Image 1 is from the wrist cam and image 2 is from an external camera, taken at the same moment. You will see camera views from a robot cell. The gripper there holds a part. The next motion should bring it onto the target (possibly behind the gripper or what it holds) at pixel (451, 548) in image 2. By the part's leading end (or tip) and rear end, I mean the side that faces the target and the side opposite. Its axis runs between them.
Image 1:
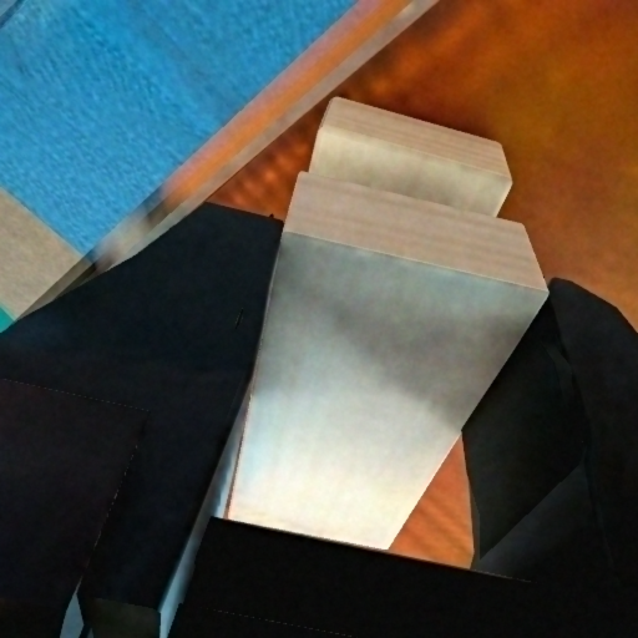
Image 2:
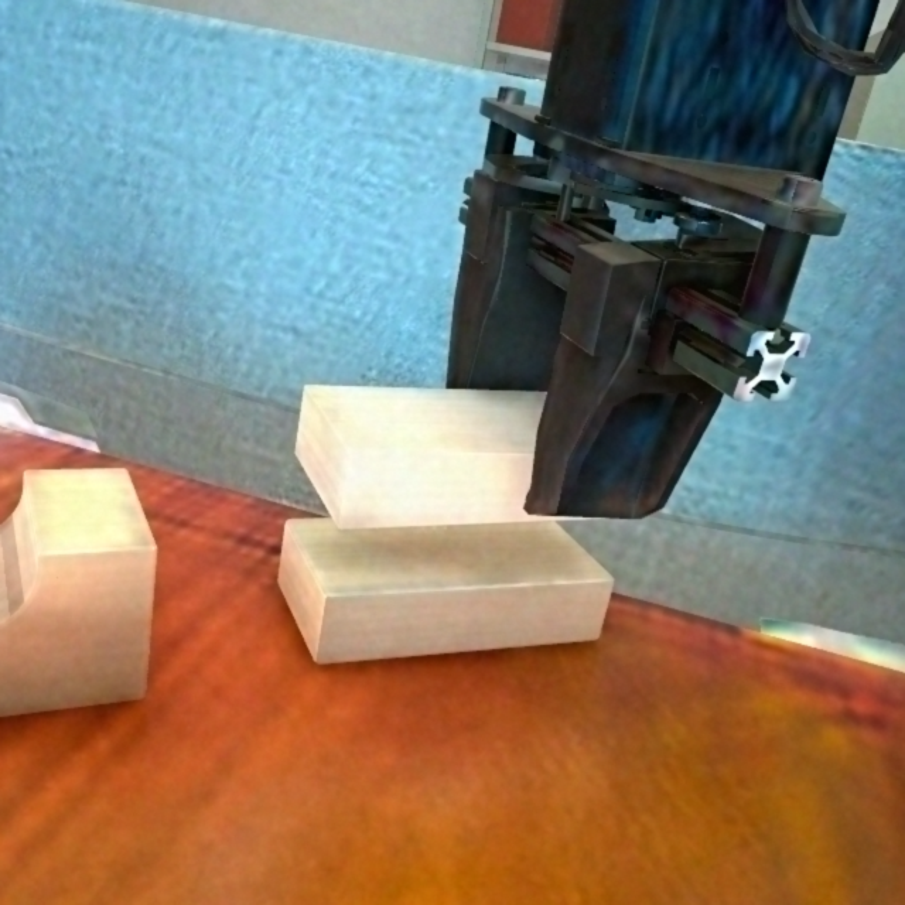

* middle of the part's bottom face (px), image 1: (353, 361)
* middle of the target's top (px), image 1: (361, 310)
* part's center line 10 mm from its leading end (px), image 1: (350, 409)
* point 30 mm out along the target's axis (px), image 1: (343, 442)
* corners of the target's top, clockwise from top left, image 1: (316, 122), (518, 179), (390, 432), (255, 397)
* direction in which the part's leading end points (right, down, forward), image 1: [0.09, -0.65, 0.76]
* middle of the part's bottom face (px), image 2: (464, 486)
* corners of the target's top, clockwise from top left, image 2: (282, 516), (547, 511), (619, 579), (325, 596)
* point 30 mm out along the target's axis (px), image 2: (480, 408)
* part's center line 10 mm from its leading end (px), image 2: (474, 439)
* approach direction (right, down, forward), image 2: [-0.18, 0.92, 0.35]
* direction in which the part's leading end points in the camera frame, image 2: [-0.19, 0.89, 0.40]
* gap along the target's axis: 13.8 mm
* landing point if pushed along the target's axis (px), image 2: (451, 548)
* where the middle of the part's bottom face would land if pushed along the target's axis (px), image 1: (360, 309)
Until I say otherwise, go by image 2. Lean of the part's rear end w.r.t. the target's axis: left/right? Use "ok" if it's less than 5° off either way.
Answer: ok
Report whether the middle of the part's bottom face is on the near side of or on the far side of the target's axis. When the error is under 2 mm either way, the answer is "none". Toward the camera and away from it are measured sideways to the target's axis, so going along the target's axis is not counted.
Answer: none
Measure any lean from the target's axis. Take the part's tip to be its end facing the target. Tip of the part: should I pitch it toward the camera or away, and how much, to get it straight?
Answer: Toward, 3°
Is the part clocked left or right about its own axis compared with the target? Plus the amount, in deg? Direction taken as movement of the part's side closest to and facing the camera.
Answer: right, 1°
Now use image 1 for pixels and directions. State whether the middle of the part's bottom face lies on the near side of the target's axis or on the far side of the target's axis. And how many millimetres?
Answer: near side, 0.1 mm
